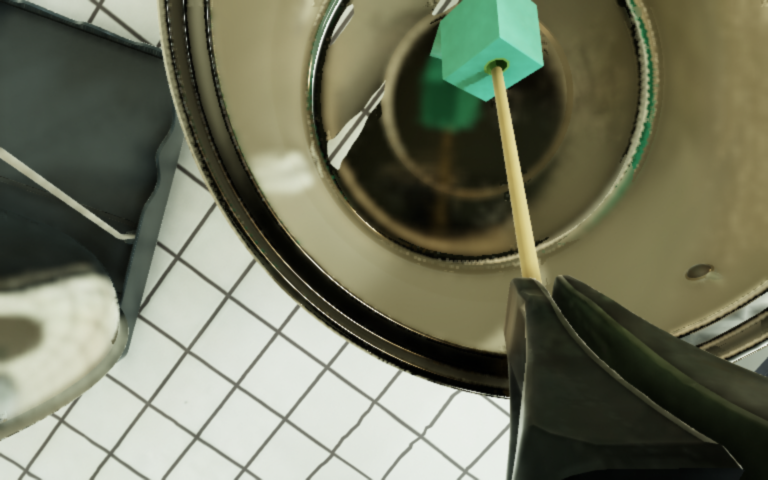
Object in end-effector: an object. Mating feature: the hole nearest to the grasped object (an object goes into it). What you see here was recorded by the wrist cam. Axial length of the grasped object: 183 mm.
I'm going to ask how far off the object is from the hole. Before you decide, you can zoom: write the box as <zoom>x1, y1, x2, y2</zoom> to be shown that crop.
<zoom>440, 30, 550, 140</zoom>
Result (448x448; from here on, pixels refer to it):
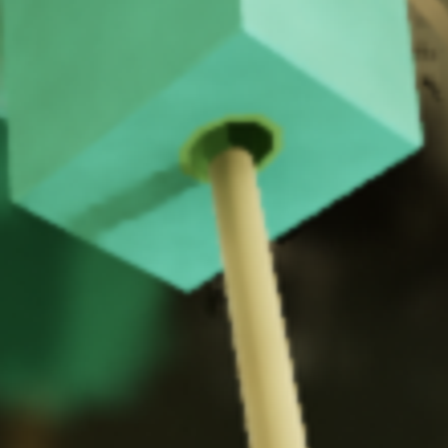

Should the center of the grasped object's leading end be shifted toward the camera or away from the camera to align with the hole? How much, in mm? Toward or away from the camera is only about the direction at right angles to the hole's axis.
0 mm

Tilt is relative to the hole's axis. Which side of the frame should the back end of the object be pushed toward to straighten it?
Left

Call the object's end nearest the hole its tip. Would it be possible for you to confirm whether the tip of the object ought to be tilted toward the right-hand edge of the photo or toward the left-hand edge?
It ought to be tilted toward the right-hand edge.

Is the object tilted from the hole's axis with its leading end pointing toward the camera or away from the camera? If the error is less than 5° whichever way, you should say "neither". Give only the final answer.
Away

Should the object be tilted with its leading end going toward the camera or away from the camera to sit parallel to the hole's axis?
Toward

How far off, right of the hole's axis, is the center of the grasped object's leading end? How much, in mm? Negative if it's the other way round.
0

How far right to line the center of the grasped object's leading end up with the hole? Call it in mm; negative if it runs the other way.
0

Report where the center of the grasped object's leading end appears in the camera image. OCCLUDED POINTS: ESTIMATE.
(230, 166)

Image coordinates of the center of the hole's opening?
(230, 149)

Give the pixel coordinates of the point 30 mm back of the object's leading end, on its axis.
(270, 402)

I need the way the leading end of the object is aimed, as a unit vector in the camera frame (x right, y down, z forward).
[0.00, -0.90, 0.43]

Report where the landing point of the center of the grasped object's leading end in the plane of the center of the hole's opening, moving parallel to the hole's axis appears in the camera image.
(228, 148)
